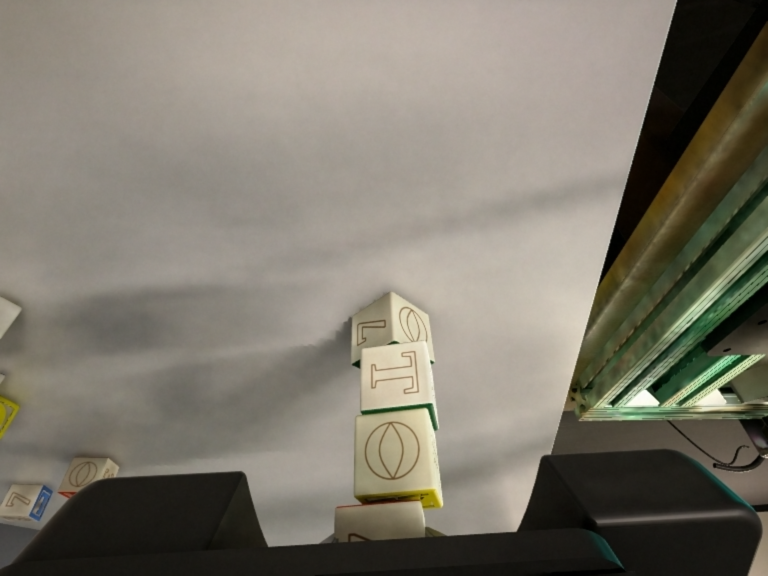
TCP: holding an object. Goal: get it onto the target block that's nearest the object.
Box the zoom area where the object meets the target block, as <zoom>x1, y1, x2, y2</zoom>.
<zoom>270, 366, 480, 576</zoom>
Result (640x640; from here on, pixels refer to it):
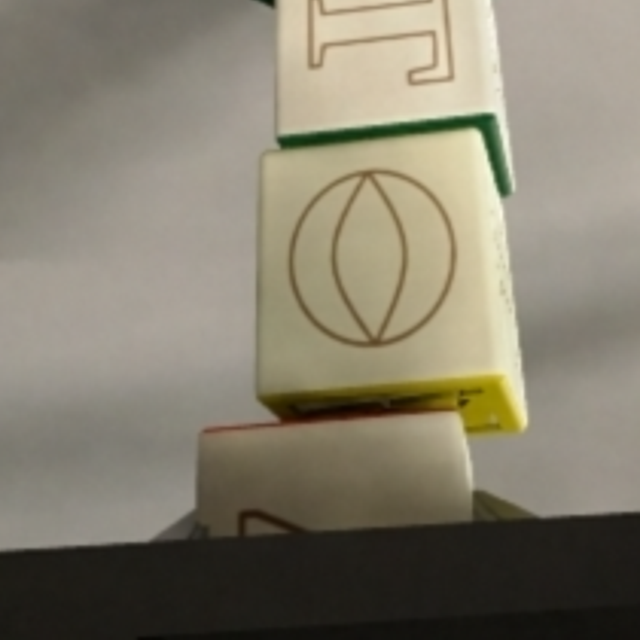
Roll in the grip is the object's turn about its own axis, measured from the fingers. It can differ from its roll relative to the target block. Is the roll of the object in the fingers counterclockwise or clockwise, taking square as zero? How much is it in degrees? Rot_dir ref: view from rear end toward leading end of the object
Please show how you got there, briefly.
Across its leading end, its midline runs from [221, 452] to [465, 430]
Square in the fingers, that would run from [219, 448] to [464, 434]
So it's rolled about 8° counterclockwise
Answer: counterclockwise, 8 degrees
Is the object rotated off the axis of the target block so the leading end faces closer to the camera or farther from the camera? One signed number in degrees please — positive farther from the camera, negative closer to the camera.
0
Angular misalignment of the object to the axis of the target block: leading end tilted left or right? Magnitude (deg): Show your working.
Leading end at [342, 441]
10 mm back along its center line: [347, 538]
If it were straight, that would be at [345, 538]
The difference has a component of 1.7 px right
At about 8.55 px/mm, that's 1.7 / 8.55 = 0.2 mm
Its rear end leans asin(0.2 / 10) = 1° that way, so its leading end points left
Answer: left, 1 degree
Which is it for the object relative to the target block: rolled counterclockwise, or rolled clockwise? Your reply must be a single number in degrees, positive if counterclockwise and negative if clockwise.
-5
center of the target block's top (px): [399, 418]
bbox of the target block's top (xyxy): [250, 378, 530, 451]
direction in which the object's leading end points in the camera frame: [-0.06, -0.76, 0.65]
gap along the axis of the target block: 2.2 mm
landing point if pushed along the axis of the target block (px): [342, 420]
